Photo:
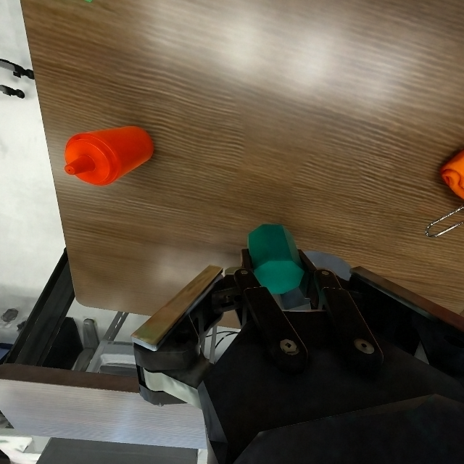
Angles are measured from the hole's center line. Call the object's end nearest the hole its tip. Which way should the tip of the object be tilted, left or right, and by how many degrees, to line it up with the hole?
Left, 21 degrees
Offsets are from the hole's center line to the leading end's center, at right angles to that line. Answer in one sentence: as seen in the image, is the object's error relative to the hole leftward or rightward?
Its error is leftward.
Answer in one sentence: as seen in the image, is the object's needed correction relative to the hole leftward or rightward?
Its needed correction is rightward.
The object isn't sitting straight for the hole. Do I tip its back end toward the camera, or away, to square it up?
Away
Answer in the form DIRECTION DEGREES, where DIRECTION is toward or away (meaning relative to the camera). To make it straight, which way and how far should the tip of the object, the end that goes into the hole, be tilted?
toward 9
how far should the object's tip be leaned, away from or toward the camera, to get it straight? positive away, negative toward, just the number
-9°
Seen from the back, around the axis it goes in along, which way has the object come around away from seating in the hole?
Clockwise
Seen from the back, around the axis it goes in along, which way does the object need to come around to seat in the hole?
Counterclockwise
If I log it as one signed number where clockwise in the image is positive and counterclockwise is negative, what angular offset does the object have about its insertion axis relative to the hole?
7°
